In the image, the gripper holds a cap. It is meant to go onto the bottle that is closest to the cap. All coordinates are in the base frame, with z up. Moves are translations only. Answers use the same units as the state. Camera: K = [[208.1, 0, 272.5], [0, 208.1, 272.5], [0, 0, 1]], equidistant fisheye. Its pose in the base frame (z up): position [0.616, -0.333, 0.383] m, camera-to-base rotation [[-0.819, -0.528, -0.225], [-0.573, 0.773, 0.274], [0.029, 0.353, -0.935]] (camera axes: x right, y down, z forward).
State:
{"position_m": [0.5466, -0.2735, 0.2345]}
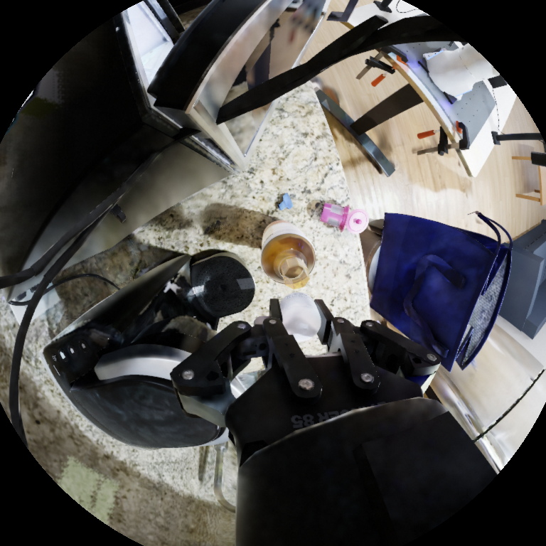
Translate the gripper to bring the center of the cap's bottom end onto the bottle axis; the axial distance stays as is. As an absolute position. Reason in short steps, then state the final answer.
Now at [0.5466, -0.2735, 0.2345]
Move by [0.0053, -0.0136, 0.0000]
x: 0.5466 + 0.0053 = 0.5519
y: -0.2735 - 0.0136 = -0.2871
z: 0.2345 + 0.0000 = 0.2345
So: [0.5519, -0.2871, 0.2345]
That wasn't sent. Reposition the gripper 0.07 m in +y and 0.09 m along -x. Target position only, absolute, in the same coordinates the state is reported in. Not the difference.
[0.4566, -0.2035, 0.2345]
